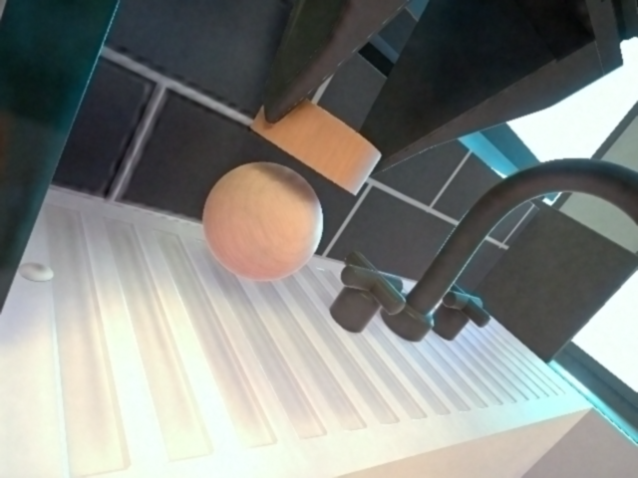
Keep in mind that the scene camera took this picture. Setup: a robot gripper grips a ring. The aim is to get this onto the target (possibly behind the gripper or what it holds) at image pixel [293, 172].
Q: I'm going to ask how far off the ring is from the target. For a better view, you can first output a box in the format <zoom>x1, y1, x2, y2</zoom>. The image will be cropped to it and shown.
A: <zoom>220, 90, 390, 260</zoom>
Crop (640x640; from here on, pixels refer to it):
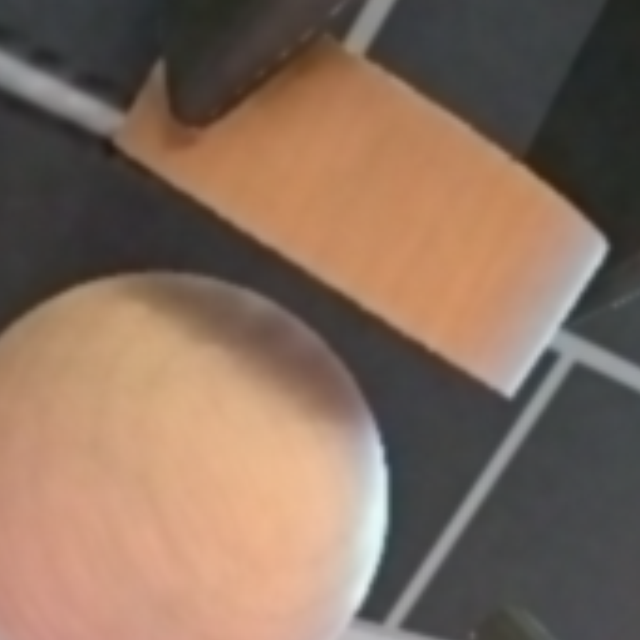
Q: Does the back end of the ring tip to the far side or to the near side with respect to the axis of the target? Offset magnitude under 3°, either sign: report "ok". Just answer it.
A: Far side
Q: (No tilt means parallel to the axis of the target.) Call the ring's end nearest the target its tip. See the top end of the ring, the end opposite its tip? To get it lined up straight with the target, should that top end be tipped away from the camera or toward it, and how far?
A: Toward the camera, 8 degrees.
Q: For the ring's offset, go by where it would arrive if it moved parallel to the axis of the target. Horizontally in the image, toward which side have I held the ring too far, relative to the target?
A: The right.
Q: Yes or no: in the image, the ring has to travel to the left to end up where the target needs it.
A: Yes
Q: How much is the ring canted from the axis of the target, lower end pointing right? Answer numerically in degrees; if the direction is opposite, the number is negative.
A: -1
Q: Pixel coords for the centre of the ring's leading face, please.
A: x=315, y=272
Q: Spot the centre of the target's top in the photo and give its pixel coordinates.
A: x=275, y=309
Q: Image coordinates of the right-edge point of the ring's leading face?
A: x=508, y=396
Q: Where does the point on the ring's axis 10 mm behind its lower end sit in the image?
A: x=376, y=175
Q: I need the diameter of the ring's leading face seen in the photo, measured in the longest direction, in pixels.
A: 474
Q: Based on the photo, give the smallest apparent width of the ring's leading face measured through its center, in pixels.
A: 8
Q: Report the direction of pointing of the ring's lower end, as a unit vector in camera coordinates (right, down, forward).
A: [-0.54, 0.83, 0.15]
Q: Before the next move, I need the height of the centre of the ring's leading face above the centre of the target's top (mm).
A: 4
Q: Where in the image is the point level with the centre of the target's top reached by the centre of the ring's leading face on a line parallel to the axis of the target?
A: x=289, y=315
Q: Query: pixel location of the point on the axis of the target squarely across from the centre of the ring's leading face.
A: x=301, y=266
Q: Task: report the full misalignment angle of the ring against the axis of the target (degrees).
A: 8
